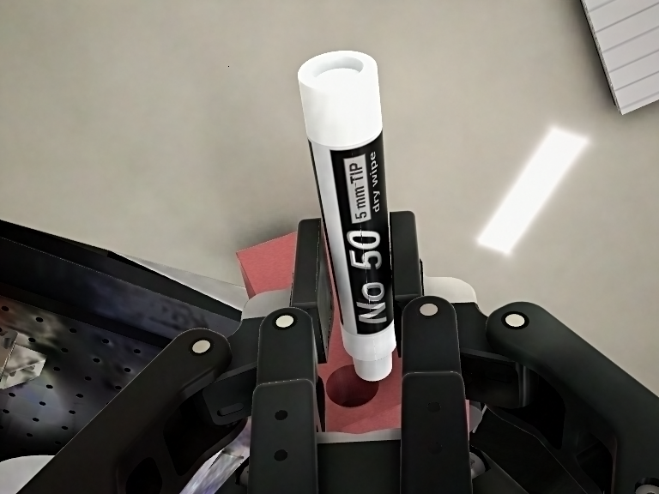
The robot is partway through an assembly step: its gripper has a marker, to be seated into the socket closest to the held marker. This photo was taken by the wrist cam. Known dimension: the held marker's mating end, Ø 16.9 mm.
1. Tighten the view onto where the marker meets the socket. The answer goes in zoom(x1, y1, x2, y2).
zoom(260, 224, 530, 494)
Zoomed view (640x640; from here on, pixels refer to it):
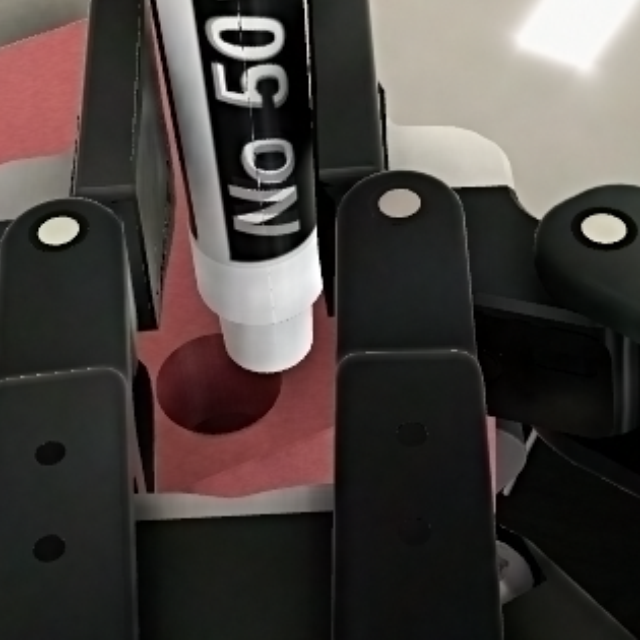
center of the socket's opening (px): [218, 382]
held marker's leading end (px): [268, 337]
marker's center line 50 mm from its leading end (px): [235, 60]
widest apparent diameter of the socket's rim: 127 px
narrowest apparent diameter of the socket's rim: 100 px
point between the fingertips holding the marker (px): [233, 48]
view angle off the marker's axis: 39.9°
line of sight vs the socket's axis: 39.1°
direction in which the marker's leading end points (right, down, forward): [0.12, 0.76, 0.64]
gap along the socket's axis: 11.5 mm
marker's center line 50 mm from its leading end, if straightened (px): [229, 59]
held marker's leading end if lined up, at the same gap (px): [209, 329]
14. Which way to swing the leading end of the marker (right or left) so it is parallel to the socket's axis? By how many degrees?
right, 0.7°
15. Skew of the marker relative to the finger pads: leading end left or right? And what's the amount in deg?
right, 0.6°
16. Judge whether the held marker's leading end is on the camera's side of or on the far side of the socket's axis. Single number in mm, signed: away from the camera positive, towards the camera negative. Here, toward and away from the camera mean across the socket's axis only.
-3.0
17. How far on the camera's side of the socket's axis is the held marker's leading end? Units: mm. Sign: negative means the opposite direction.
3.0
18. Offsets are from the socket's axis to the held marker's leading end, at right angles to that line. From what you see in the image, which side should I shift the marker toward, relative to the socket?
The left
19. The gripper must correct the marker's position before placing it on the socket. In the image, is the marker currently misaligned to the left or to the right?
To the right
